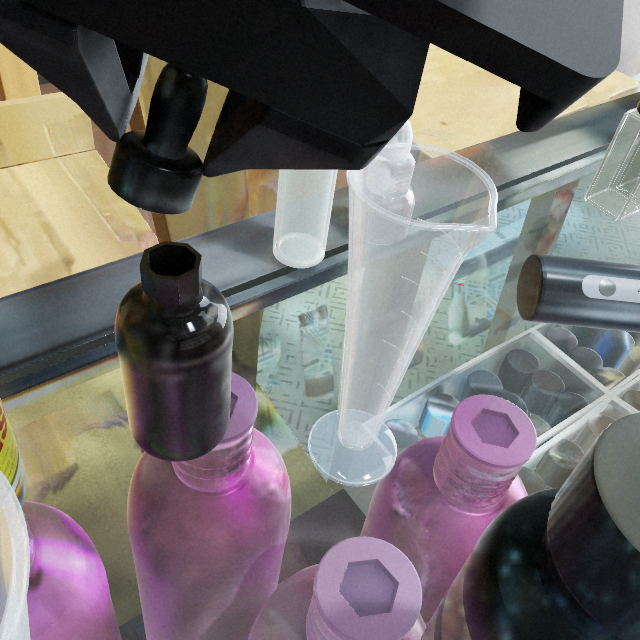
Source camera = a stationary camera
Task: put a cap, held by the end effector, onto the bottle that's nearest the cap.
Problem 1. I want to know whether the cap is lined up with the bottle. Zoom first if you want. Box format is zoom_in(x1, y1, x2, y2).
zoom_in(30, 40, 330, 340)
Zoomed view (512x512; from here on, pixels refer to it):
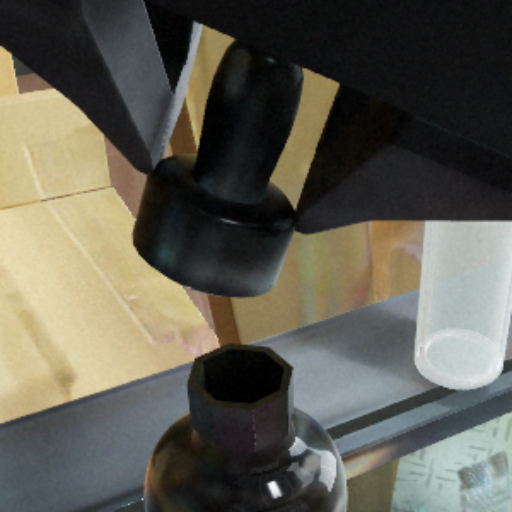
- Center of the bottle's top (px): [240, 375]
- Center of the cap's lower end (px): [204, 261]
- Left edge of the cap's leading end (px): [129, 242]
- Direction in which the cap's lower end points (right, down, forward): [-0.40, 0.75, 0.53]
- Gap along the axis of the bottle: 19.9 mm
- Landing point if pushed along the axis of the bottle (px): [212, 364]
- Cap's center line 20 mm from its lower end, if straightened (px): [194, 140]
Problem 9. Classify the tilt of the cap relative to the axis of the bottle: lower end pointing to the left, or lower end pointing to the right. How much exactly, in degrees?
Left, 19 degrees
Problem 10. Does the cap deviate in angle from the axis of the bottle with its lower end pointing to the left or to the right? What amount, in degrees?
Left, 19 degrees
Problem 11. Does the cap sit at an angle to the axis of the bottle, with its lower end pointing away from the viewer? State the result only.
No
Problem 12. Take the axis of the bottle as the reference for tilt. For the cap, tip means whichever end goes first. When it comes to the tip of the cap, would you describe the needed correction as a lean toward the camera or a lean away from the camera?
Away
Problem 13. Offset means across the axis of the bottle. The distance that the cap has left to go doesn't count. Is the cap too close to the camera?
No.
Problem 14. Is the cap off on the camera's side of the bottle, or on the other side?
the other side
